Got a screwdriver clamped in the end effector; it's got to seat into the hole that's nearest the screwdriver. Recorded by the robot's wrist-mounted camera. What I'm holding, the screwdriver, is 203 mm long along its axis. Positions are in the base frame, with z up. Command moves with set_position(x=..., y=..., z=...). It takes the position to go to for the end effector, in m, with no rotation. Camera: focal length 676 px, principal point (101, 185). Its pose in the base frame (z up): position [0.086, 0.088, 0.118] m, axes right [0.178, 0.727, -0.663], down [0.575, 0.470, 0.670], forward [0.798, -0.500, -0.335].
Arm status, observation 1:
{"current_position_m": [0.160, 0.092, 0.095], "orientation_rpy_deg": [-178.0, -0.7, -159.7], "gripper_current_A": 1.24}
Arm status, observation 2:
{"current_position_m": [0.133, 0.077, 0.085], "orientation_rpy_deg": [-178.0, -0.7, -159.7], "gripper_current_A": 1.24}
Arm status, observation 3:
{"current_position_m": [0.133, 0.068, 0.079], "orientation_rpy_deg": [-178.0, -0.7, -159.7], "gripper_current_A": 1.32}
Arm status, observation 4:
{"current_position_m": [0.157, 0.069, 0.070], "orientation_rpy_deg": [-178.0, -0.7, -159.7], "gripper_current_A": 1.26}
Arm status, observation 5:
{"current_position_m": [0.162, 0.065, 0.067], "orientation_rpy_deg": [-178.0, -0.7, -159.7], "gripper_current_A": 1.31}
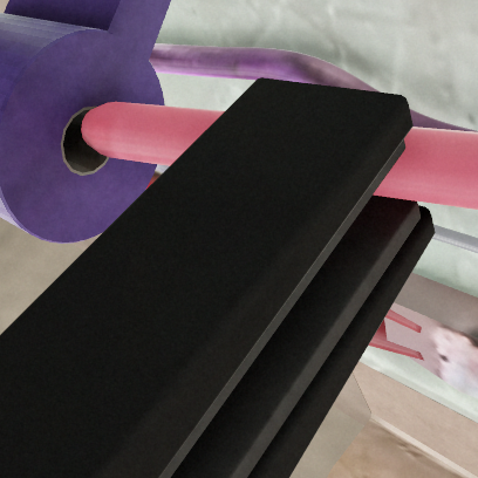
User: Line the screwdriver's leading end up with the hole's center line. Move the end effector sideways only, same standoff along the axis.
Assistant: set_position(x=0.164, y=0.066, z=0.069)
